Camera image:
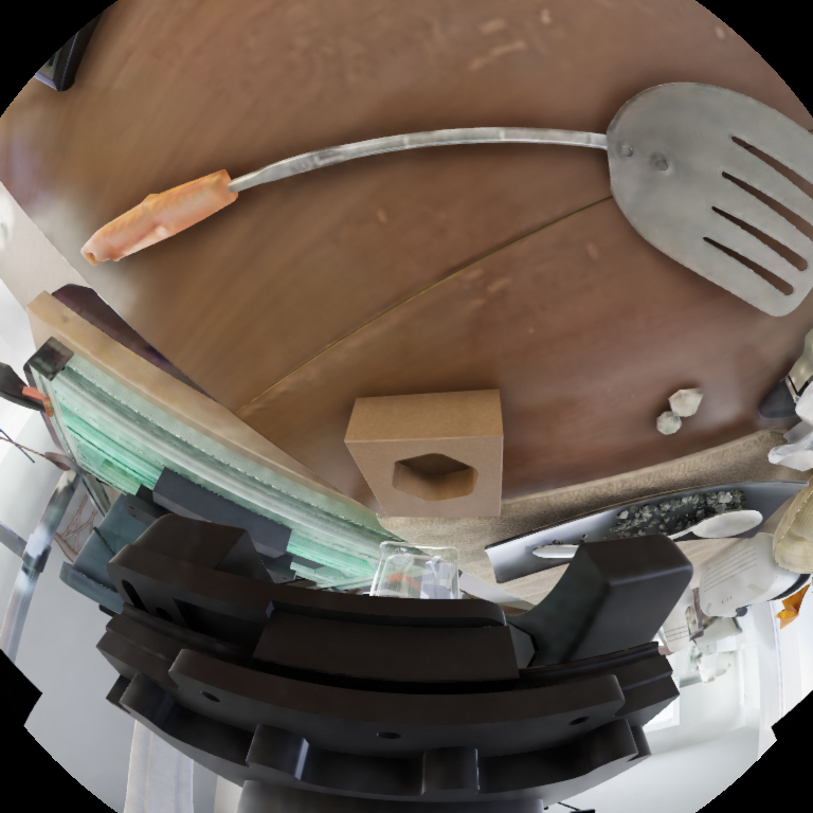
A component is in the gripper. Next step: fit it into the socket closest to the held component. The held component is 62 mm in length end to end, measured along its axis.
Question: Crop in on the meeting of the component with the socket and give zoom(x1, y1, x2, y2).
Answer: zoom(330, 430, 530, 630)
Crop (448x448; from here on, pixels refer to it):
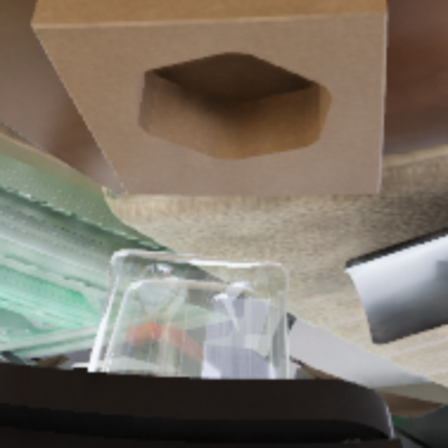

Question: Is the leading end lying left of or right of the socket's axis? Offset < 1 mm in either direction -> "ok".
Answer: Left

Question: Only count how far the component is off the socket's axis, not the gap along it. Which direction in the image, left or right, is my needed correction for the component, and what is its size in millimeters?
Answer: Right, 4 mm

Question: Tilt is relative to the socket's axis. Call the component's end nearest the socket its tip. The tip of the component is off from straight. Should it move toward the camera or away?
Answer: away

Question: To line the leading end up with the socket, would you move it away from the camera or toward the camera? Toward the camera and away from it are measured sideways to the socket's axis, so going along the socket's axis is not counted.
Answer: Toward

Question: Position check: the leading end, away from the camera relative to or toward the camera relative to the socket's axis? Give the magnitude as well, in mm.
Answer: Away, 4 mm

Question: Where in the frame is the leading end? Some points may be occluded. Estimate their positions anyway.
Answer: (200, 257)

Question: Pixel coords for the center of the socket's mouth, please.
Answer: (231, 112)

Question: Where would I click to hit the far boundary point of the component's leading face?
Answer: (201, 255)

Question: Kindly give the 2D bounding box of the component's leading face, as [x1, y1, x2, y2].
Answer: [113, 248, 287, 265]

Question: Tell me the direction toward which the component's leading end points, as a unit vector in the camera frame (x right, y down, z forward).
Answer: [0.10, -0.93, 0.35]

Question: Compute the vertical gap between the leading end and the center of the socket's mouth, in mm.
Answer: 33 mm

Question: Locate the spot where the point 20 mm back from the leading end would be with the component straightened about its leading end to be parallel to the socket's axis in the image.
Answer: (190, 351)

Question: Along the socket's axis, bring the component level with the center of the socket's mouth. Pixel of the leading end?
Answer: (214, 120)
